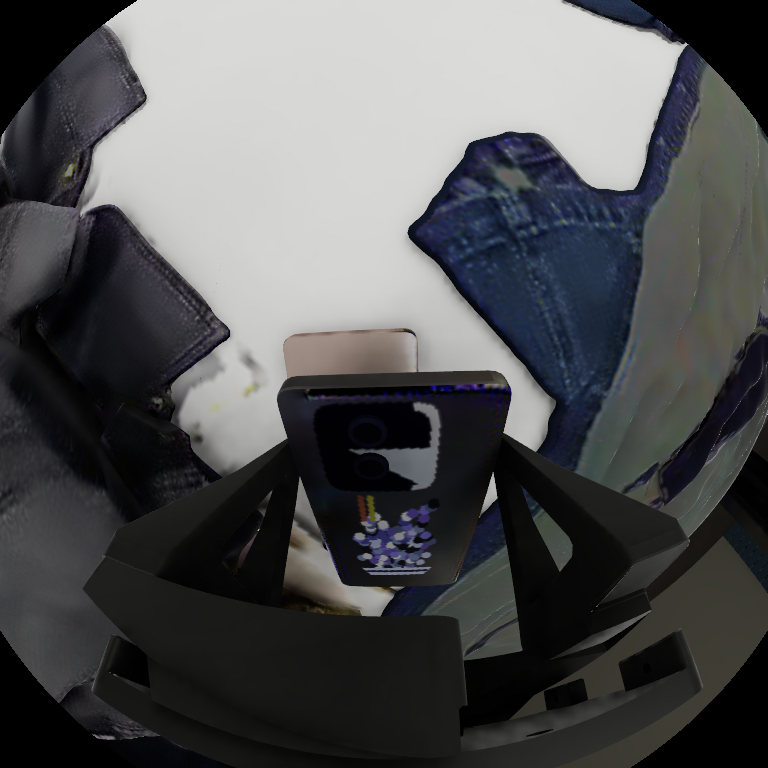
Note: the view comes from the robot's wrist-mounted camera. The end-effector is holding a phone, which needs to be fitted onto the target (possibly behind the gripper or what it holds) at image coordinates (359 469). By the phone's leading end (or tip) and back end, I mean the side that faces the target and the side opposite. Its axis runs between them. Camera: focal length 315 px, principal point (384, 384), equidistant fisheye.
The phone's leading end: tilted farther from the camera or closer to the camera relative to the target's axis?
closer
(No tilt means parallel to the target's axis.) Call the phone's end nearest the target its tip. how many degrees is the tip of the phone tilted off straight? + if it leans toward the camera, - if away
+12°
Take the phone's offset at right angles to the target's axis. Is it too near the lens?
Yes
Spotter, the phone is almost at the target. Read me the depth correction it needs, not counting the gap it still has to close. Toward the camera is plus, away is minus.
-3 mm
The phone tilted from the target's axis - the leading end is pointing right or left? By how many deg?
left, 1 deg
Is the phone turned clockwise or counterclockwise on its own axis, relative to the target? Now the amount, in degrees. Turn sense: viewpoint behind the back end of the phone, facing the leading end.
0 deg
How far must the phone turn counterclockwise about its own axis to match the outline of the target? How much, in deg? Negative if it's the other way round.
0
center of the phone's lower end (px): (397, 514)
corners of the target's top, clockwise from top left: (280, 338), (418, 330), (416, 553), (323, 552)
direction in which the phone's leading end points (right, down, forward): [0.02, -0.54, 0.84]
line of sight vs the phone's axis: 57 deg
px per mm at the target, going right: 1.7
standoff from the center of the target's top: 38 mm
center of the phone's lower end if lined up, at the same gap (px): (352, 515)
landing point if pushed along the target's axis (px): (397, 468)
